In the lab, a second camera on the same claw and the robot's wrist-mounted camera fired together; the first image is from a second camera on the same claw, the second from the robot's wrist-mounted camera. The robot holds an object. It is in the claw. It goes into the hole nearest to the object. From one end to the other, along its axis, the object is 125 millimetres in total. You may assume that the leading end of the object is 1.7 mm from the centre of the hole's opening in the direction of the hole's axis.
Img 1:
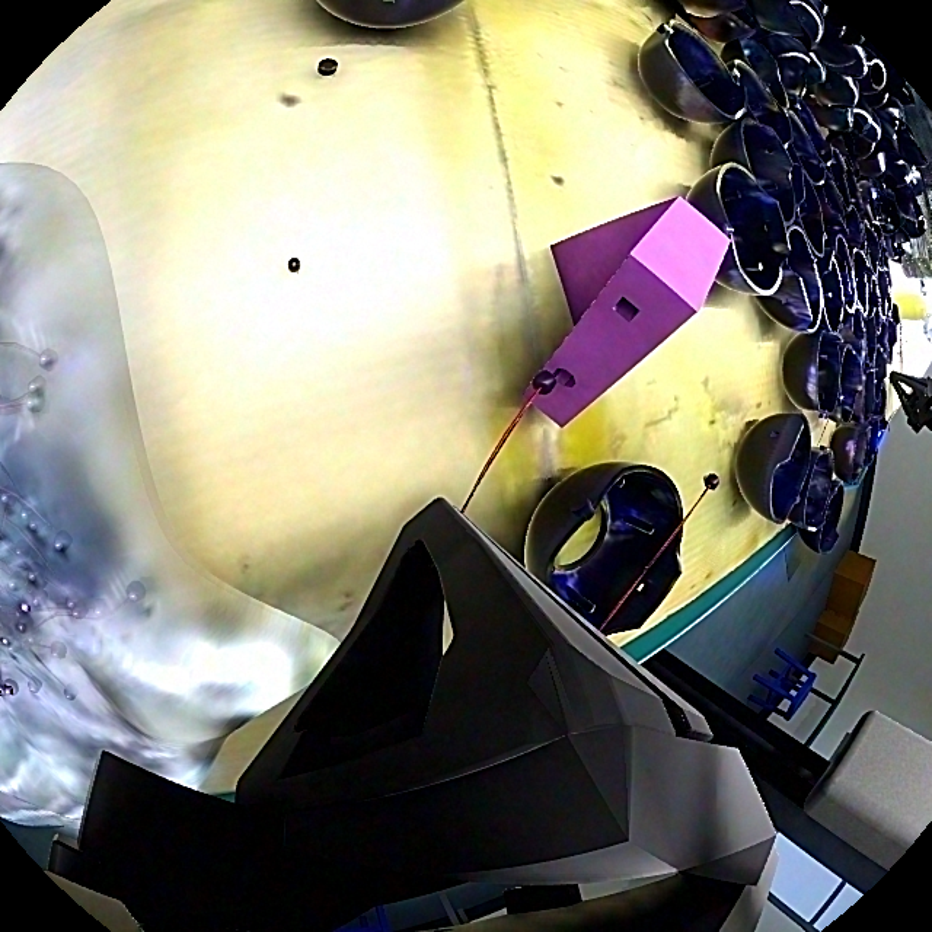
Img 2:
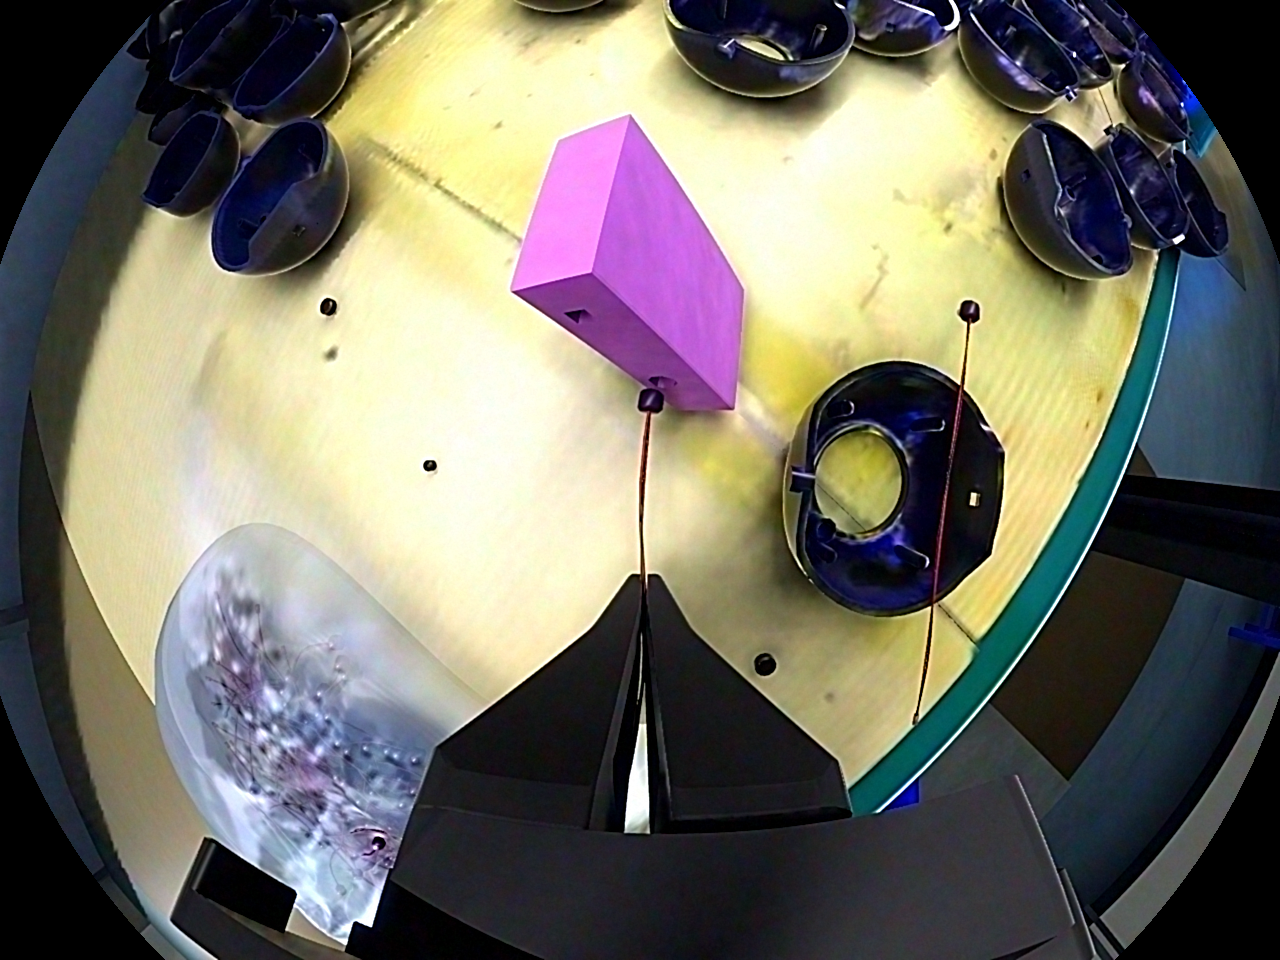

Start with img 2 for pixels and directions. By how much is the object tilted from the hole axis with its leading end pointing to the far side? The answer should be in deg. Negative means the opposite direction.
0

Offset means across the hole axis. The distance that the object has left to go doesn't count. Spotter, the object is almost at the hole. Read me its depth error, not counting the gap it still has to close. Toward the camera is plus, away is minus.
-3.4 mm

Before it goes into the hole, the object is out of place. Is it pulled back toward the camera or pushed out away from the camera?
Pushed out

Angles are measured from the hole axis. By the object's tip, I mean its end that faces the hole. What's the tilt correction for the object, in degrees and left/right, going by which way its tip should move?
3° right

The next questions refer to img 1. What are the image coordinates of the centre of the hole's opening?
(564,378)

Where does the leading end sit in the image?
(547,375)

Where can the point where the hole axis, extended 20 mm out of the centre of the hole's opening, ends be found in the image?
(525,428)

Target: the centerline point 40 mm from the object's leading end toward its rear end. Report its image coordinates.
(467,489)

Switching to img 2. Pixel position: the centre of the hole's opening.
(663,382)

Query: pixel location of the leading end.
(651,391)

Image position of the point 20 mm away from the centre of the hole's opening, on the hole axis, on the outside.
(652,464)

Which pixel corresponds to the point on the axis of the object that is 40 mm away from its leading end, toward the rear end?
(637,558)

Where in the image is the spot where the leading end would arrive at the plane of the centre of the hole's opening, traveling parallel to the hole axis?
(652,385)

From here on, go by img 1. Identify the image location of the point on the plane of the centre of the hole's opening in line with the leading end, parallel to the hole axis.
(550,372)
